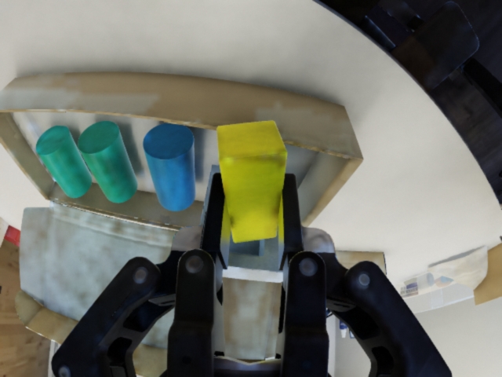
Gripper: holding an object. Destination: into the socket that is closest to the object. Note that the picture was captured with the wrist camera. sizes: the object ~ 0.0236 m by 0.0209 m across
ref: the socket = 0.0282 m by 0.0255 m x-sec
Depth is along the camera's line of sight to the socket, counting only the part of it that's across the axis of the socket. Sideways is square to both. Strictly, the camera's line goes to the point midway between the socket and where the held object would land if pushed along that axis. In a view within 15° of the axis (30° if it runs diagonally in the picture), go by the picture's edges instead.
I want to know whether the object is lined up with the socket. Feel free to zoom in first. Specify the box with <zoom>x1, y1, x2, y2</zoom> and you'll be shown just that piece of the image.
<zoom>180, 110, 380, 310</zoom>
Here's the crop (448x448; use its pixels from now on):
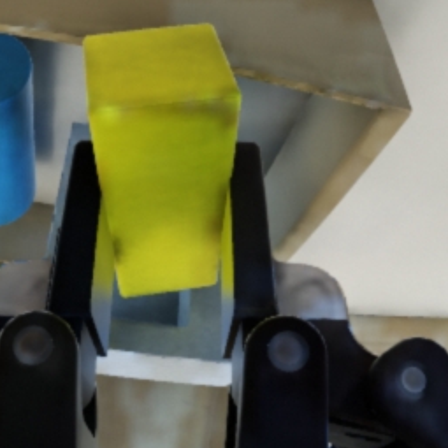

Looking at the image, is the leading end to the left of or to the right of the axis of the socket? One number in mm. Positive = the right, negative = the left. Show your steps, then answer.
Leading end at (162, 256), socket at (140, 277)
Gap along the axis ≈ 13.9 mm
Pushed straight in, it lands at (153, 277)
Its miss has a component of 11.9 px to the right
Scale that way ≈ 3.66 px/mm
Offset = 11.9 / 3.66 = 3.3 mm
=> 3.3

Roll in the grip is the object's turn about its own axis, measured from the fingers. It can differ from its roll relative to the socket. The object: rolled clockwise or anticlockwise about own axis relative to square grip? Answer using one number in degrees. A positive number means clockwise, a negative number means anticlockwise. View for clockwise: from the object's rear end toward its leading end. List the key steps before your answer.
Across its leading end, its midline runs from (116, 263) to (209, 249)
Square in the fingers, that would run from (116, 255) to (210, 257)
So it's rolled about 11° anticlockwise
=> -11

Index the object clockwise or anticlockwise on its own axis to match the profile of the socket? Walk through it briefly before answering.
Across its leading end, its midline runs from (116, 263) to (209, 249)
Matched to the socket, that would run from (116, 254) to (210, 258)
So it's rolled about 12° anticlockwise
=> clockwise

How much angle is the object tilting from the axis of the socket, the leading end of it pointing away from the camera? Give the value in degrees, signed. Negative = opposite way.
-2

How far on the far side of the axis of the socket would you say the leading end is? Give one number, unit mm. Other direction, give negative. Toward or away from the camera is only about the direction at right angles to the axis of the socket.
1.6

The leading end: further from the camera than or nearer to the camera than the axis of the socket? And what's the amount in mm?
1.6 mm further

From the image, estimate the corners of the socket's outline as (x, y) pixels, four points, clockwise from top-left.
(95, 228), (192, 243), (188, 327), (83, 314)

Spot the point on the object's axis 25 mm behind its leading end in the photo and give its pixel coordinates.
(160, 195)

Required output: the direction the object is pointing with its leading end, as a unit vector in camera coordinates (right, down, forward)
[0.02, 0.64, 0.76]

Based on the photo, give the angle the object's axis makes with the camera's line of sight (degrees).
31
